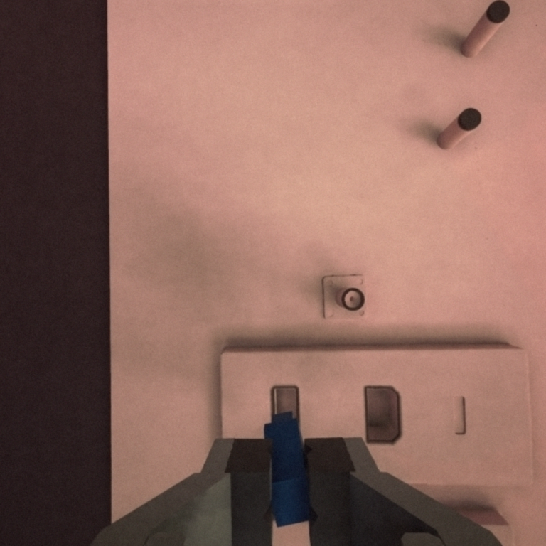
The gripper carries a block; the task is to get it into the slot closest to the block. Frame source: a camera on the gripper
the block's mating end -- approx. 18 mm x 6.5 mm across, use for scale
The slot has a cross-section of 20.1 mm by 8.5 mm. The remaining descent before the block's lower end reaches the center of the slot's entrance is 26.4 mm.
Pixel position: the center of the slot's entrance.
(285, 414)
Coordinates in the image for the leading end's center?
(289, 441)
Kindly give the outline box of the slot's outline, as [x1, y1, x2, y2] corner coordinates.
[274, 388, 297, 441]
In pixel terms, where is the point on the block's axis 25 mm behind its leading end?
(291, 498)
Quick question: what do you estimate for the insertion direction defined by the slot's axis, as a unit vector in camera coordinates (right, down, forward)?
[0.05, 0.02, 1.00]
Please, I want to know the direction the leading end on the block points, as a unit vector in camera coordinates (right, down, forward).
[0.03, 0.04, 1.00]
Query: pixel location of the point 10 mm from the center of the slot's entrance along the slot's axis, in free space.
(285, 426)
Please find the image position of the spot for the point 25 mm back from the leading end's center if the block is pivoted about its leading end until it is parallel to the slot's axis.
(288, 499)
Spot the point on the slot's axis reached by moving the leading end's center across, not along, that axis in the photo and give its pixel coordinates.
(284, 452)
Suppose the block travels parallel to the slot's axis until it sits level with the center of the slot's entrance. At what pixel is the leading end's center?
(289, 406)
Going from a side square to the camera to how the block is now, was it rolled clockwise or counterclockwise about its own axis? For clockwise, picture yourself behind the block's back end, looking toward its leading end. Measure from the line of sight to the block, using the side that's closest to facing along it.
Counterclockwise
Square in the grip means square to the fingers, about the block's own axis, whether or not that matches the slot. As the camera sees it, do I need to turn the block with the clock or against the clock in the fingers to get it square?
with
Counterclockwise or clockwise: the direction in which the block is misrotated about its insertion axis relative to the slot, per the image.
counterclockwise
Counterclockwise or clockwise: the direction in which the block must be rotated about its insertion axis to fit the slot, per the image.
clockwise
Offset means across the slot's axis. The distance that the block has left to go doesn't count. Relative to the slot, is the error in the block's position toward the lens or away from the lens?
Toward the lens
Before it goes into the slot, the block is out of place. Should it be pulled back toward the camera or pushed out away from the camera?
Pushed out
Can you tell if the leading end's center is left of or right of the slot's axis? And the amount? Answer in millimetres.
Right, 1.3 mm
